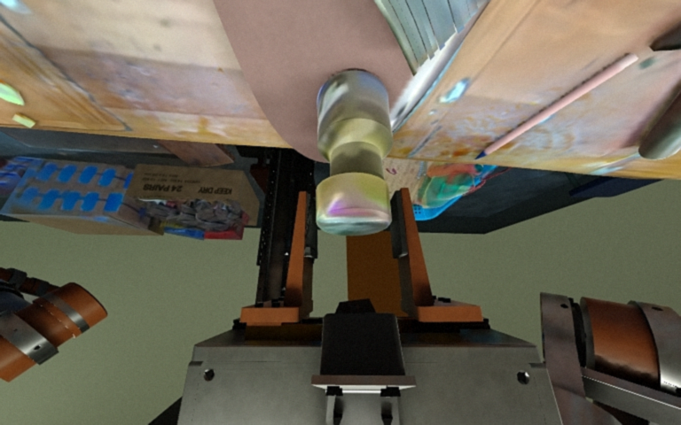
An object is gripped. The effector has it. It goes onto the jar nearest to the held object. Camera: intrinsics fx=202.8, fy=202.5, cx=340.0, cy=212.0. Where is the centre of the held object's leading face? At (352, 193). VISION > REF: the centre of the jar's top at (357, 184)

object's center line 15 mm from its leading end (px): (353, 214)
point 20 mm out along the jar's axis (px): (358, 210)
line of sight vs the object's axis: 63°
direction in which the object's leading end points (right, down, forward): [-0.01, -0.93, 0.37]
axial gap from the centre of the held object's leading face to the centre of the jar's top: 10.5 mm
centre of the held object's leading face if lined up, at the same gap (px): (357, 197)
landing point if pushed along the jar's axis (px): (351, 179)
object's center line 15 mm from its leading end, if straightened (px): (353, 214)
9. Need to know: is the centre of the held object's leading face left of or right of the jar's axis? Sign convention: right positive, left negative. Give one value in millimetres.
-3.6
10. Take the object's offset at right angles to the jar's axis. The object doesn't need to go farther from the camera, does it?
Yes, it does.
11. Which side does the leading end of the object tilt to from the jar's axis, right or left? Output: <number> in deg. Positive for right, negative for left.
0
